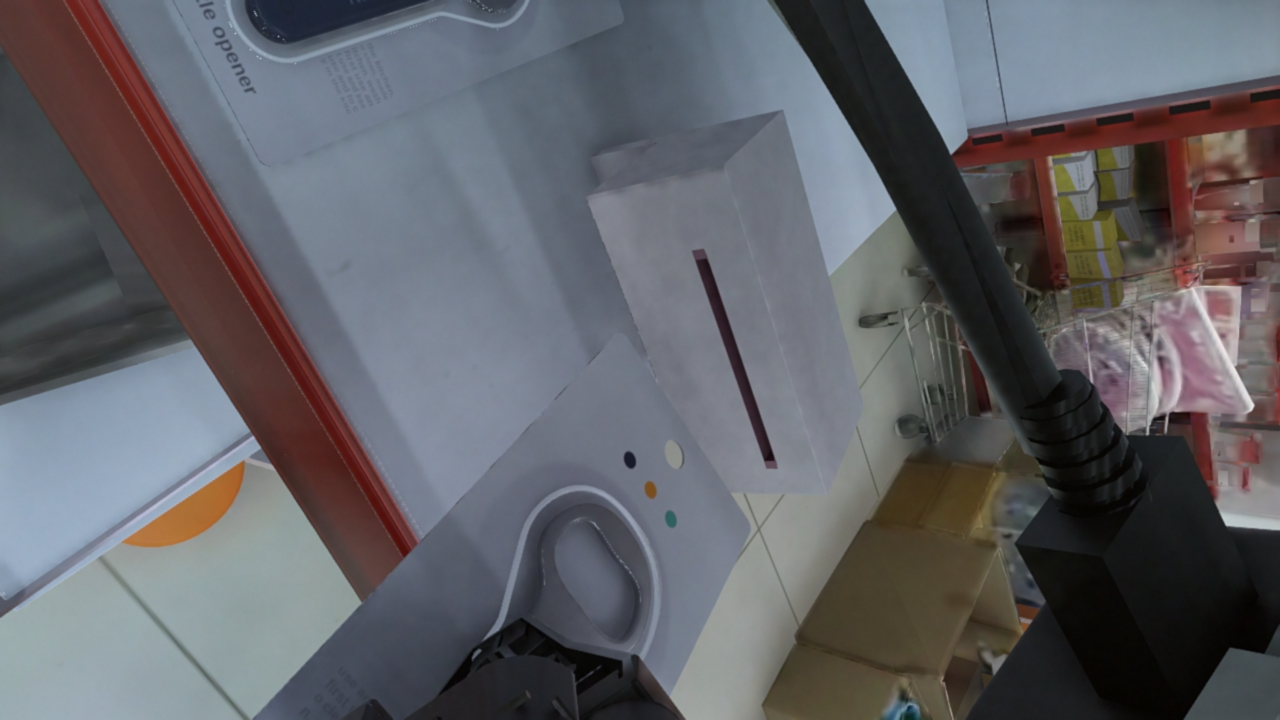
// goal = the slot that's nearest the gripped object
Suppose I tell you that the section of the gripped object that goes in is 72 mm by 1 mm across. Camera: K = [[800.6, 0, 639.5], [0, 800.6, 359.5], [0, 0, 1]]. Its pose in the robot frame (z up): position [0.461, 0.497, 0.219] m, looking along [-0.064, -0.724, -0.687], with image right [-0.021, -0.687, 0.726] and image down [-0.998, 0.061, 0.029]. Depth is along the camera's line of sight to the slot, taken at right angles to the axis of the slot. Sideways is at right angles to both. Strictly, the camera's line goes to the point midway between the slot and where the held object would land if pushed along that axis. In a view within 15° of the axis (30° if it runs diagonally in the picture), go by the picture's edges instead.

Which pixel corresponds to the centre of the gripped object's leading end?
(688, 432)
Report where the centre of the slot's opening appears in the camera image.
(737, 366)
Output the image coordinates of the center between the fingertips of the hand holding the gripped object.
(542, 683)
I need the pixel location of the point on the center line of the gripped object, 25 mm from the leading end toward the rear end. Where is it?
(653, 485)
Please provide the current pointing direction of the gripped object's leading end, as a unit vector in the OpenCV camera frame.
[0.42, -0.50, 0.76]
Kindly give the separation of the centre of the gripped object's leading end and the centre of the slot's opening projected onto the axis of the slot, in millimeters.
34.7
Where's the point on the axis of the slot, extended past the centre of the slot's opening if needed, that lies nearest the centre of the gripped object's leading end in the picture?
(695, 429)
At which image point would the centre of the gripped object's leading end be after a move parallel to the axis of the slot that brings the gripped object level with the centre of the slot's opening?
(731, 368)
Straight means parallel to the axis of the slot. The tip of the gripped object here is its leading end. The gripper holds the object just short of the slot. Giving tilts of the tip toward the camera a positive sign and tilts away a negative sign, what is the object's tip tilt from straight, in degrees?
-2°
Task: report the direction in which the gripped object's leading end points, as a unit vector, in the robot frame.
[0.44, -0.87, -0.23]
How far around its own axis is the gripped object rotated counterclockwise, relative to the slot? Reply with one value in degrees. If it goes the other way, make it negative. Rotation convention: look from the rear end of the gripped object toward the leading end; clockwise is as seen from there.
+15
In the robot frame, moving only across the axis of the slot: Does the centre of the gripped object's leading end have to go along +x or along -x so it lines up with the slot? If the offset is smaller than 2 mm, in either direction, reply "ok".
ok
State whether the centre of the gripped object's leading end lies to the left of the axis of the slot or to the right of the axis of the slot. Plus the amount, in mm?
1.1 mm left
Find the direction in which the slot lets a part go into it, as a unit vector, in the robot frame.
[0.46, -0.87, -0.20]
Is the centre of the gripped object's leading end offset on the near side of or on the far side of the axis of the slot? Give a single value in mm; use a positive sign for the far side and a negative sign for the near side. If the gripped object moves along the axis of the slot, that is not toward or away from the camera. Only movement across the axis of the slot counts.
+2.3
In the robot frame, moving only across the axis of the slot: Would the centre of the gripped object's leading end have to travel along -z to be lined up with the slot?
No
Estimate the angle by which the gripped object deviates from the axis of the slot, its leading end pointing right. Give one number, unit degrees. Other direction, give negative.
0
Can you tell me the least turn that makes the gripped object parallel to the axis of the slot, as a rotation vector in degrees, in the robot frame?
[-1, -1, 1]
